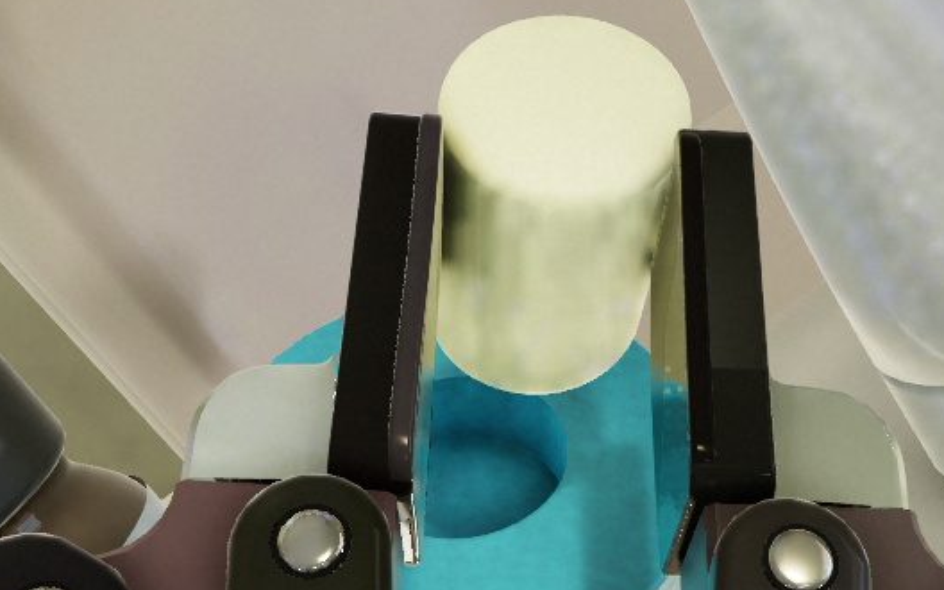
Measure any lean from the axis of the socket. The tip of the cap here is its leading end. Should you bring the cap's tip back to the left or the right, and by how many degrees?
The right, 3°
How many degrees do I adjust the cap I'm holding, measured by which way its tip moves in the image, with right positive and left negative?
3°
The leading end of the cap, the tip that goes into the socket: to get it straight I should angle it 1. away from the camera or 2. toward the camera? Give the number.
2
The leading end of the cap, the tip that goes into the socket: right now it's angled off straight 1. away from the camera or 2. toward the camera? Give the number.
1
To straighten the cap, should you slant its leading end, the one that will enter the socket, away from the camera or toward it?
toward
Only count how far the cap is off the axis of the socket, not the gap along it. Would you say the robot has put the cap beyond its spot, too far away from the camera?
No
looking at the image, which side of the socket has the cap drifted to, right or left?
right
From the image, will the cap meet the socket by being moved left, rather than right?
Yes
